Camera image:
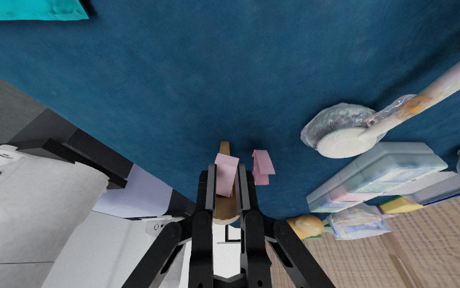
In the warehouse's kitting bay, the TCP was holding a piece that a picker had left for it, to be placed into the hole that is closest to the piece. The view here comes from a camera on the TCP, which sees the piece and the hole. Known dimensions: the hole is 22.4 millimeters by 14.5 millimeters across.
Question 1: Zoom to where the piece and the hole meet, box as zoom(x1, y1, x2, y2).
zoom(180, 130, 280, 230)
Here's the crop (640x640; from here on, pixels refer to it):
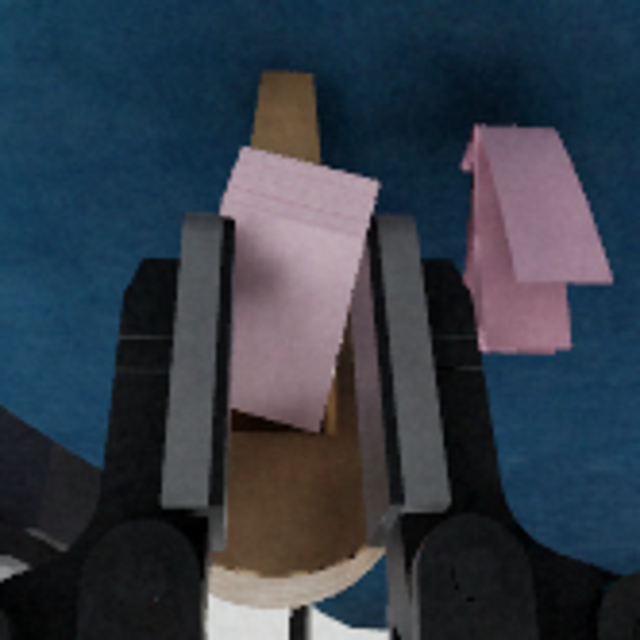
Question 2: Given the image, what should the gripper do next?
Twist the piece 14° anticlockwise, as seen from its tail end. Then slide it straight in.
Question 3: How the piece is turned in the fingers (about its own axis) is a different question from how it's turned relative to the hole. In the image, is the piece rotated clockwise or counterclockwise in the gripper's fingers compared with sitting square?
clockwise
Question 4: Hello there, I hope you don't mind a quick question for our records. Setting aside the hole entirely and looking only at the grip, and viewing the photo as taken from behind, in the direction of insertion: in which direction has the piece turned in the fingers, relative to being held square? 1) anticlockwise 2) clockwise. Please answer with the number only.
2
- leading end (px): (278, 392)
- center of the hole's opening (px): (278, 394)
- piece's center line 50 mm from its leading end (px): (290, 281)
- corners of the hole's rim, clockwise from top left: (222, 356), (335, 359), (336, 434), (217, 431)
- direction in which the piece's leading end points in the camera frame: [-0.07, 0.59, 0.80]
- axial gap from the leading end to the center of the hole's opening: 0.5 mm
